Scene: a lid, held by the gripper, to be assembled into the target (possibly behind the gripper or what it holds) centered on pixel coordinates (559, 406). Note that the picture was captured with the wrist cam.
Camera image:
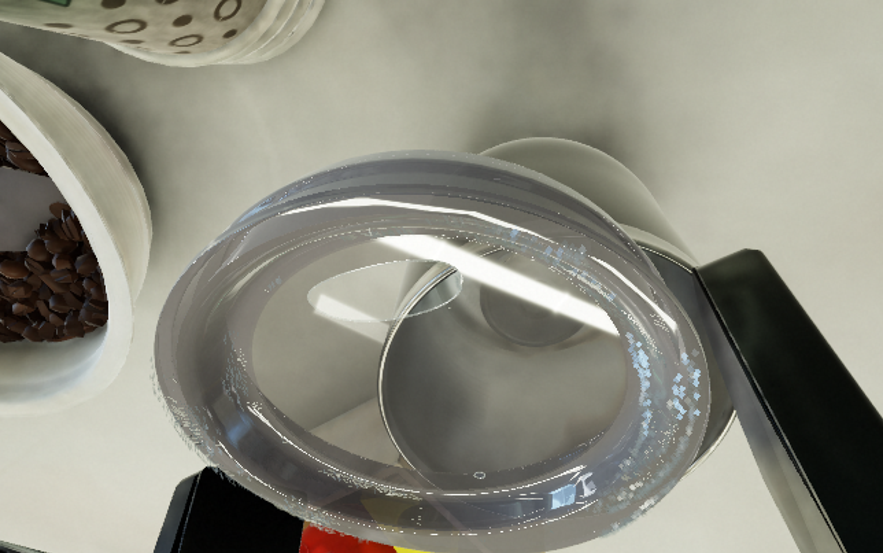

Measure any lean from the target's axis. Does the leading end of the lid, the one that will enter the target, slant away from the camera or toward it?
toward

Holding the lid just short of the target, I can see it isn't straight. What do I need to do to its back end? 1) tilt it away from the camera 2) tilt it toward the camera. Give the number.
2

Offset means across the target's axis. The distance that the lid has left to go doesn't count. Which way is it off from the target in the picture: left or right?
Left

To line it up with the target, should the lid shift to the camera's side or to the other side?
the other side

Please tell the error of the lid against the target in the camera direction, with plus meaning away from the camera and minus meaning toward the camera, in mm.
-19 mm
